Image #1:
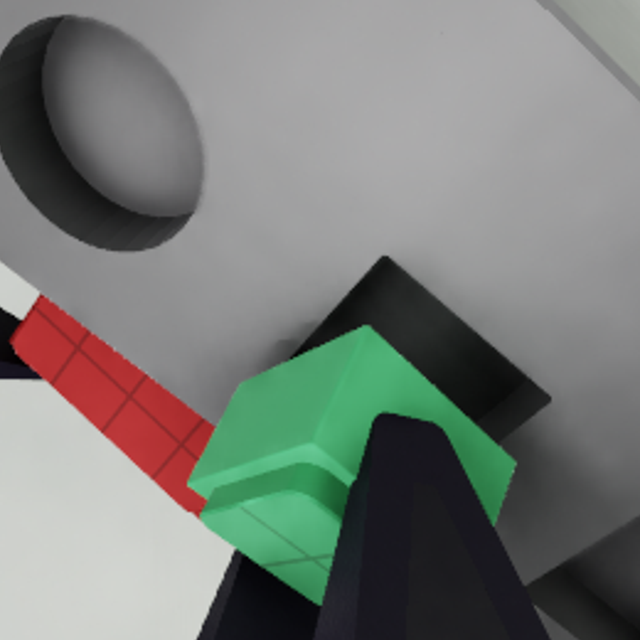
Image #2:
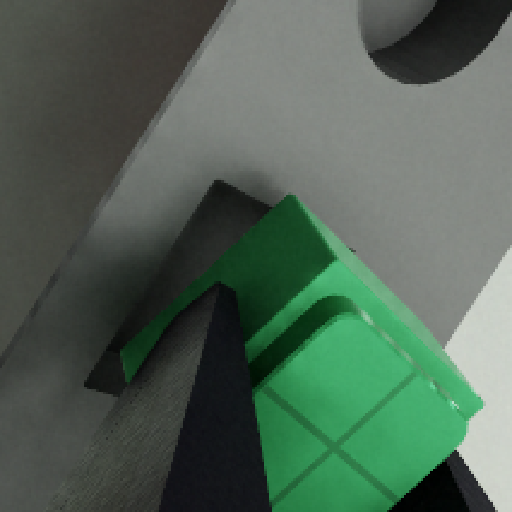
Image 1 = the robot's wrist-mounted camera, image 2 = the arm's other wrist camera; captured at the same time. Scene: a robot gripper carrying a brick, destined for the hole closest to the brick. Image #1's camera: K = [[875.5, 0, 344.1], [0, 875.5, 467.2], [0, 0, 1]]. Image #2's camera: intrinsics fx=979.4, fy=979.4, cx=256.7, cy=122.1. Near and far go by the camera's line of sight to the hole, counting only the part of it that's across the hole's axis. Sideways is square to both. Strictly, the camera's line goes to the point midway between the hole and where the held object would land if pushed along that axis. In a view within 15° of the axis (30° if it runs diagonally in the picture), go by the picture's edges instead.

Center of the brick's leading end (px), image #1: [372, 421]
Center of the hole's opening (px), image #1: [400, 394]
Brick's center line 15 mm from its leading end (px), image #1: [336, 504]
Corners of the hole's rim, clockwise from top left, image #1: [384, 252], [554, 399], [413, 509], [261, 389]
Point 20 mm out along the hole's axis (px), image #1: [369, 469]
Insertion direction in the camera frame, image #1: [0.27, -0.60, 0.75]
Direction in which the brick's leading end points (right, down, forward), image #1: [0.36, -0.81, 0.47]
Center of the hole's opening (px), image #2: [229, 313]
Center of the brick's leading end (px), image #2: [278, 339]
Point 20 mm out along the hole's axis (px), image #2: [311, 394]
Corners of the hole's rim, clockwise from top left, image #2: [215, 177], [356, 251], [240, 429], [81, 386]
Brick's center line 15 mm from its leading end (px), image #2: [310, 402]
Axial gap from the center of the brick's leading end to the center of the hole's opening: 10 mm
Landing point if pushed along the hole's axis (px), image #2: [237, 300]
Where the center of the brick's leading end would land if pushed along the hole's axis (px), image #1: [388, 385]
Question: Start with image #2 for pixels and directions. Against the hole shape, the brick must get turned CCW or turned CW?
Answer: CCW
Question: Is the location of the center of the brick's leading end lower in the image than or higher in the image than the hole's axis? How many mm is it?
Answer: 2 mm higher
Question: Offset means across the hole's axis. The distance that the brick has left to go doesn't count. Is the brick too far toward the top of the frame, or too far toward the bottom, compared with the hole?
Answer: Too far toward the top
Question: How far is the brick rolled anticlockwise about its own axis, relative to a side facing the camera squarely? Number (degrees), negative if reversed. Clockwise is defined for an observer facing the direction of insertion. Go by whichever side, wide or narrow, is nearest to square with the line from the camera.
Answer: 18
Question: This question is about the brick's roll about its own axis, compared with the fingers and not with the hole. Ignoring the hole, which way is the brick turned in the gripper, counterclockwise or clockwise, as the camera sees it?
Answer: It's turned clockwise in the gripper.
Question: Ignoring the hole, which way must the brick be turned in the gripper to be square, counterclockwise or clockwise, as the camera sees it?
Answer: It must be turned counterclockwise in the gripper.
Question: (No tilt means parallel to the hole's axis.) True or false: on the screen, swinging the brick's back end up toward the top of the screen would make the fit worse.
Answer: False
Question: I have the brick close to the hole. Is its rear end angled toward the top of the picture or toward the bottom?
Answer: Bottom
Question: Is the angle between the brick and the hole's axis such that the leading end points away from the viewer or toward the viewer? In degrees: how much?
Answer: 18° away
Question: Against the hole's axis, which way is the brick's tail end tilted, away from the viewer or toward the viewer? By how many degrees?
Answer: 18° toward
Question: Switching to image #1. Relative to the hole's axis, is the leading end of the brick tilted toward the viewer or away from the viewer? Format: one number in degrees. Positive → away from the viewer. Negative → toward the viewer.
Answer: -21
